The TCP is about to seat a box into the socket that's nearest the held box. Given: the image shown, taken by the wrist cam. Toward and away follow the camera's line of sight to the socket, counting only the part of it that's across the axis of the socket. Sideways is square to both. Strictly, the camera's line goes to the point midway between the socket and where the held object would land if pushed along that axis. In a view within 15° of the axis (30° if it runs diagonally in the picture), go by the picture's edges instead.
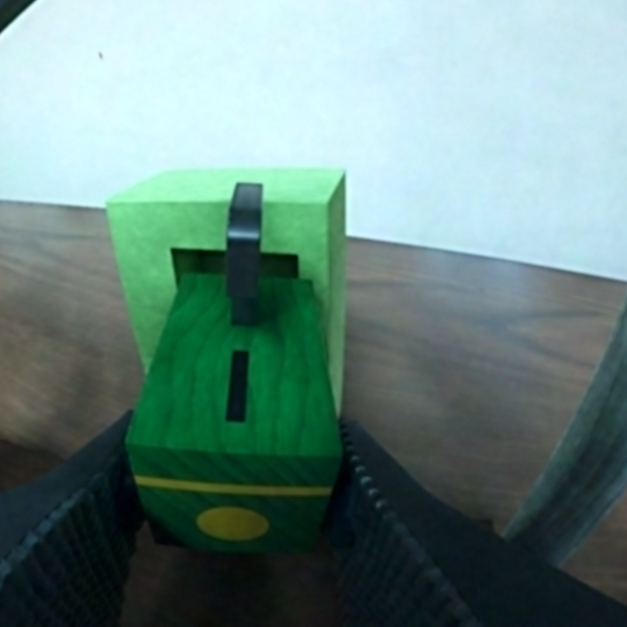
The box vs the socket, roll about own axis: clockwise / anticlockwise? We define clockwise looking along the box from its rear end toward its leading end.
clockwise
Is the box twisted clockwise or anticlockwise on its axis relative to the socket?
clockwise
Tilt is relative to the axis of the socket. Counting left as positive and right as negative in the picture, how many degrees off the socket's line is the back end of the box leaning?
-15°
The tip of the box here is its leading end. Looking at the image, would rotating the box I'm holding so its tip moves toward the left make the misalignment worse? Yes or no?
Yes
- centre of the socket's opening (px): (237, 313)
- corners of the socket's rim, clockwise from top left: (169, 247), (298, 254), (301, 374), (190, 359)
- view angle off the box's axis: 35°
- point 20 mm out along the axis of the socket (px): (209, 354)
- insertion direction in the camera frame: [0.27, -0.43, 0.86]
